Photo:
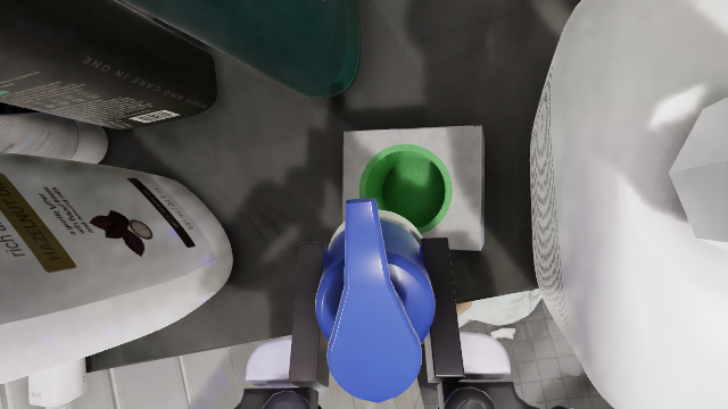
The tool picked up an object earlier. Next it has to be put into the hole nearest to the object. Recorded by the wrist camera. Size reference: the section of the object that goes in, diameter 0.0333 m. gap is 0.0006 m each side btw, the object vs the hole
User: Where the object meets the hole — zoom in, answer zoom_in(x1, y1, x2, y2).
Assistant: zoom_in(160, 19, 550, 409)
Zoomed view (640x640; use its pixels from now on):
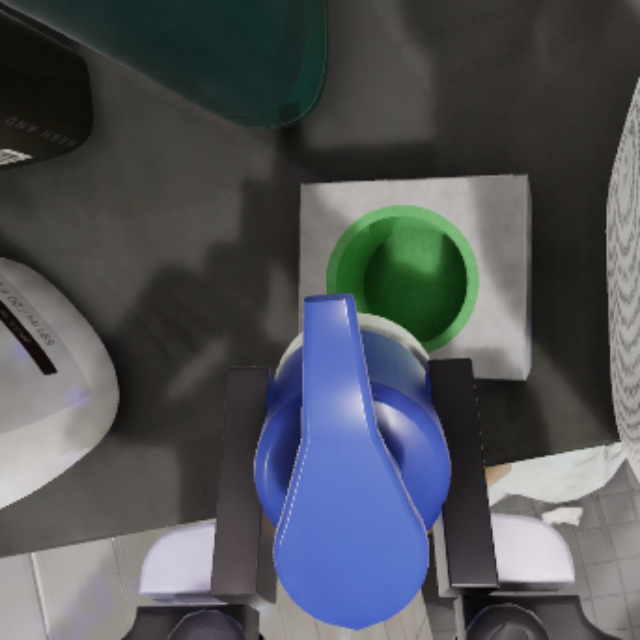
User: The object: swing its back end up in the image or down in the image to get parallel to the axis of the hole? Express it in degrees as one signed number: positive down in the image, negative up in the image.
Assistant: -14
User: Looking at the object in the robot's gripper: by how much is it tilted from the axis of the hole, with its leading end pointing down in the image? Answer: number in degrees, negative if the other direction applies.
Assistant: -14
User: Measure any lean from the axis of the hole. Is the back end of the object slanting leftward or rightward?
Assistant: It slants rightward.
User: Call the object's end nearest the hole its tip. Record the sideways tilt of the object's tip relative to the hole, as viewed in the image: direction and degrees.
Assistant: Left, 14°
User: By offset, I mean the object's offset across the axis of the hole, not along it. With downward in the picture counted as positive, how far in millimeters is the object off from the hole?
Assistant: +23.6 mm
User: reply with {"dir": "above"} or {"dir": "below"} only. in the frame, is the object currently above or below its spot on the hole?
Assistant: {"dir": "below"}
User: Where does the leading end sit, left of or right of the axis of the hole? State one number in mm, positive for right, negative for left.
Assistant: -1.2
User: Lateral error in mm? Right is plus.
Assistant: -1.2 mm
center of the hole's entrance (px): [400, 281]
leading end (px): [356, 387]
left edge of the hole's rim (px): [336, 282]
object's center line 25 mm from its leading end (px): [355, 438]
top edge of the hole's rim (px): [400, 214]
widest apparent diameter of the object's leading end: 159 px
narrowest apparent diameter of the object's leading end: 146 px
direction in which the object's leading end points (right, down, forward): [0.03, -0.24, 0.97]
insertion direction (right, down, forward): [0.29, 0.01, 0.96]
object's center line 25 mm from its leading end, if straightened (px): [319, 402]
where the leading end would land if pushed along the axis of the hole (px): [395, 372]
